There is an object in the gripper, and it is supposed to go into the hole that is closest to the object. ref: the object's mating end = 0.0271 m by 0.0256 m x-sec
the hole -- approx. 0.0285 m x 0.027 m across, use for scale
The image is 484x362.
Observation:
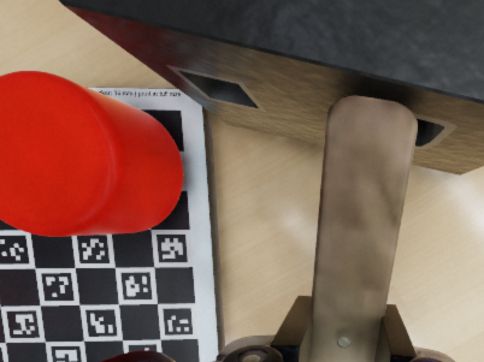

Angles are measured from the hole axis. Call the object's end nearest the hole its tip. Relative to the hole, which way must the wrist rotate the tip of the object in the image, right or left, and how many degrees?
Right, 4 degrees
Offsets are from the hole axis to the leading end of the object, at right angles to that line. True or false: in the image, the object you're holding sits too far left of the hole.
True
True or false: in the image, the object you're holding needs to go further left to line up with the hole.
False
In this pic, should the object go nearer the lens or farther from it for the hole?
Farther
